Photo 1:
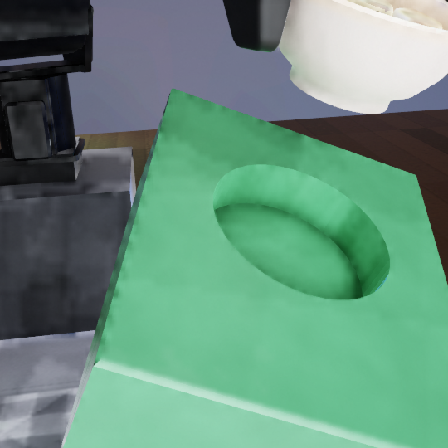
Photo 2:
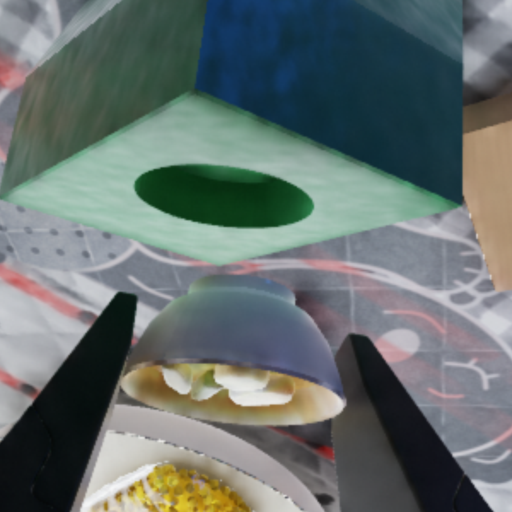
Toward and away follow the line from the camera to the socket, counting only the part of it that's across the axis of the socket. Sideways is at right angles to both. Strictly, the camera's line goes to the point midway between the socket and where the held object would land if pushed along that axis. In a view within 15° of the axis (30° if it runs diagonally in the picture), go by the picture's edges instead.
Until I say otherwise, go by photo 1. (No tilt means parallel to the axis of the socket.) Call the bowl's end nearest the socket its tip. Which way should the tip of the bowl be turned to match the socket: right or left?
Left
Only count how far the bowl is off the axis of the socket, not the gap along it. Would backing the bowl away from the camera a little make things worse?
Yes
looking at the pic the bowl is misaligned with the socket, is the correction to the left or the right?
to the right
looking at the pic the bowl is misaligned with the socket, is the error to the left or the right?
to the left
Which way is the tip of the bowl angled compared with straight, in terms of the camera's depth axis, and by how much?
Toward the camera, 5.4°
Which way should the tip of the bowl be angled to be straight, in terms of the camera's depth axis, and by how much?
Away from the camera, 5.4°
